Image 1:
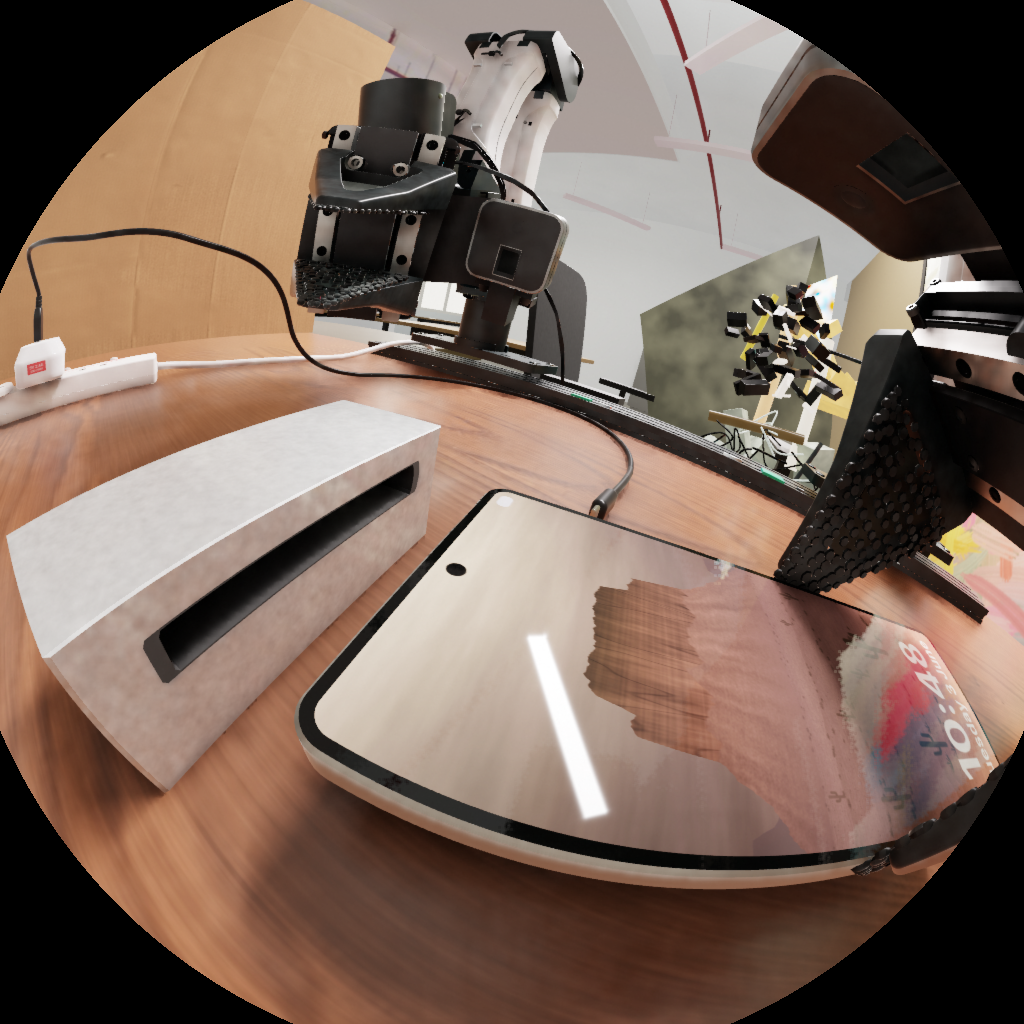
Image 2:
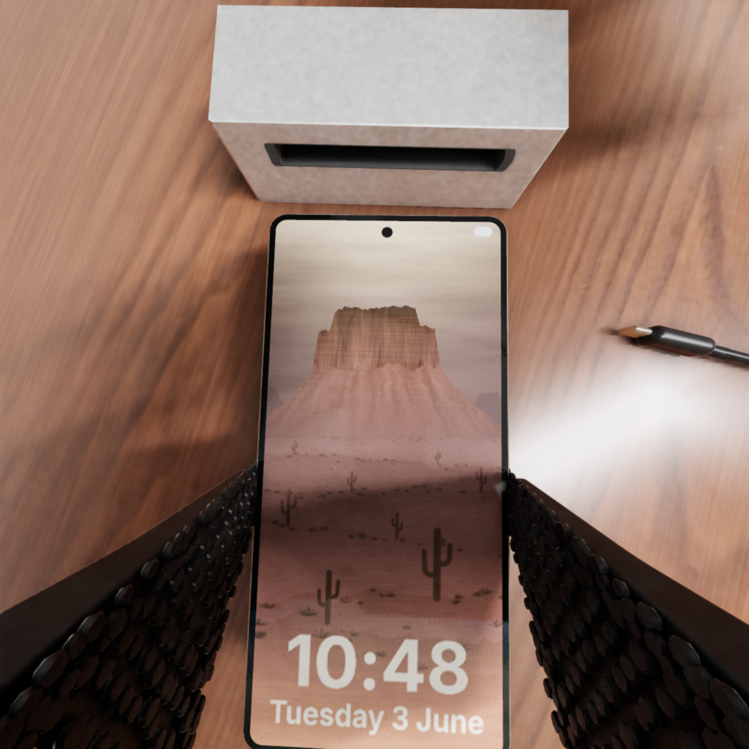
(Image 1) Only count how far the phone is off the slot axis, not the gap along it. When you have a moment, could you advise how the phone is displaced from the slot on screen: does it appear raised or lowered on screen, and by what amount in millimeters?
Raised, 2 mm
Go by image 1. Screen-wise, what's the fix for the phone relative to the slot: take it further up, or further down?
Take it further down on the screen.
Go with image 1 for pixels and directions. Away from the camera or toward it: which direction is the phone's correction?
Away from the camera.
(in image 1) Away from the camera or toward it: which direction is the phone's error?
Toward the camera.
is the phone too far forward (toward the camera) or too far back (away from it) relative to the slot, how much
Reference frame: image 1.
too far forward, 1 mm
